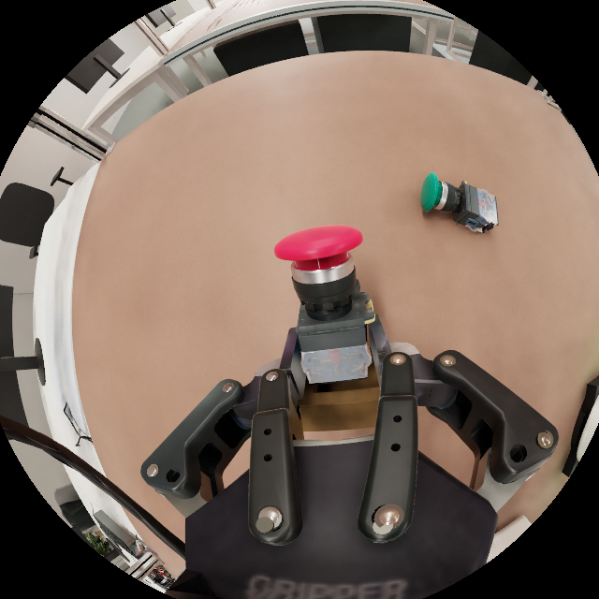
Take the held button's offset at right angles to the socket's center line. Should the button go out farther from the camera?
No
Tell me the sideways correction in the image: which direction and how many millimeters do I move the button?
Right, 5 mm
